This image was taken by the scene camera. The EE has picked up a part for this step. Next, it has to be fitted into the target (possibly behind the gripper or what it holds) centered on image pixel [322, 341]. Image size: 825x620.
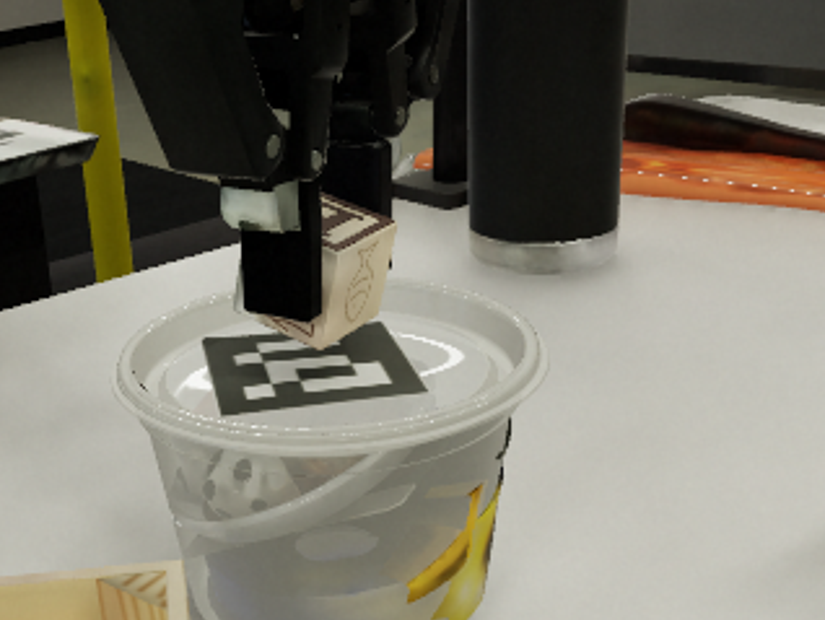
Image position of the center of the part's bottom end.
(305, 314)
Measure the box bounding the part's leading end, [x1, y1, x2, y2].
[231, 279, 378, 352]
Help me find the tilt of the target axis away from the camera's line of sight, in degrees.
68.2
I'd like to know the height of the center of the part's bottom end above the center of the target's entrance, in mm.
9
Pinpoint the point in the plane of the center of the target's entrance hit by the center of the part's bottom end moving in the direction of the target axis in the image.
(306, 344)
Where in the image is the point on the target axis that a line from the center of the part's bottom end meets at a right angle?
(321, 311)
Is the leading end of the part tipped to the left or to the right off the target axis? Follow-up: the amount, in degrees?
11.7° left
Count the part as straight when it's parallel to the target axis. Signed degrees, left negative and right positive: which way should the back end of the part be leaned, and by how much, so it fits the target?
-11.7°
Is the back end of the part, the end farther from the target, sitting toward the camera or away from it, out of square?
Toward the camera
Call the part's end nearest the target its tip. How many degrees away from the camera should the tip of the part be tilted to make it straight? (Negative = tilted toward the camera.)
-7.9°
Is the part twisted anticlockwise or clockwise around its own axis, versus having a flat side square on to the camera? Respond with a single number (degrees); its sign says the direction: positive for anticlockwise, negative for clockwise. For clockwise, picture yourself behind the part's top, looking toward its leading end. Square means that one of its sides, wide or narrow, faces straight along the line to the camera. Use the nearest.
-29.4
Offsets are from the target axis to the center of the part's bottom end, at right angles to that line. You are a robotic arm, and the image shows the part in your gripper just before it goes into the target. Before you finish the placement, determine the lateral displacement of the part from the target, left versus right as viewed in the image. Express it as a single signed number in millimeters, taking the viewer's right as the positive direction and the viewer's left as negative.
-4 mm
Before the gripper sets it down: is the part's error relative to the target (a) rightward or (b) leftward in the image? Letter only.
b
